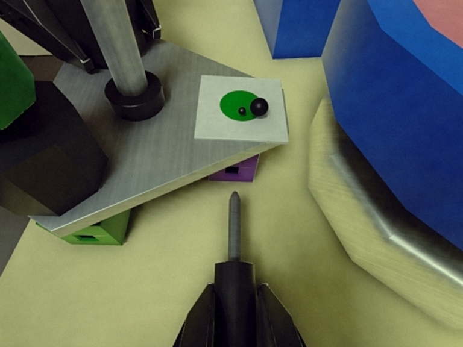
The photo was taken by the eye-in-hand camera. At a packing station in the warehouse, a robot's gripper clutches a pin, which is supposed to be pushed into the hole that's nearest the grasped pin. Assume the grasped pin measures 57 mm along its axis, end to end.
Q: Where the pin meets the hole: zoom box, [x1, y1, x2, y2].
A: [180, 110, 340, 270]
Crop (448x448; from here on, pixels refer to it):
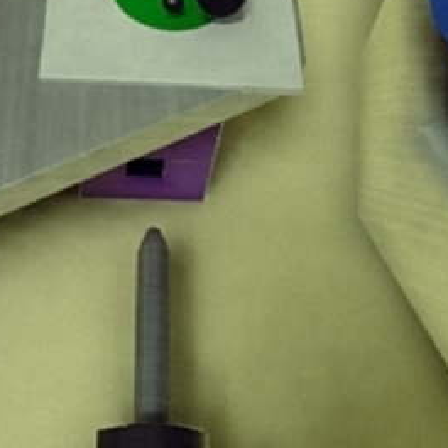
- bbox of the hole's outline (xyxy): [126, 159, 164, 180]
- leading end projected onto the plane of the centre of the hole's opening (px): (154, 150)
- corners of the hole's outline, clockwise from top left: (126, 159), (164, 160), (162, 180), (126, 179)
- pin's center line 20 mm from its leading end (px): (152, 361)
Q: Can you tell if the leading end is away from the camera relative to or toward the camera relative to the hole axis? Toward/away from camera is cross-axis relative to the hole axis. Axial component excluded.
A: toward
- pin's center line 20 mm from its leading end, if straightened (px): (152, 360)
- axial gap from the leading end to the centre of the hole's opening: 13.9 mm
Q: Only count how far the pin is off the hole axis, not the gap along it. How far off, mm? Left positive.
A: -1.5 mm
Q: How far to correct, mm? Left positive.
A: 1.5 mm
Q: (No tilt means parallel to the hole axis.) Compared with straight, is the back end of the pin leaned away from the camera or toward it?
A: Away from the camera
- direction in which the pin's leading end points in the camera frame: [0.01, -0.87, 0.49]
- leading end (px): (153, 228)
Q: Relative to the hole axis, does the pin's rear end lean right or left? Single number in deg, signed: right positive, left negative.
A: 0
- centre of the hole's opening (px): (145, 170)
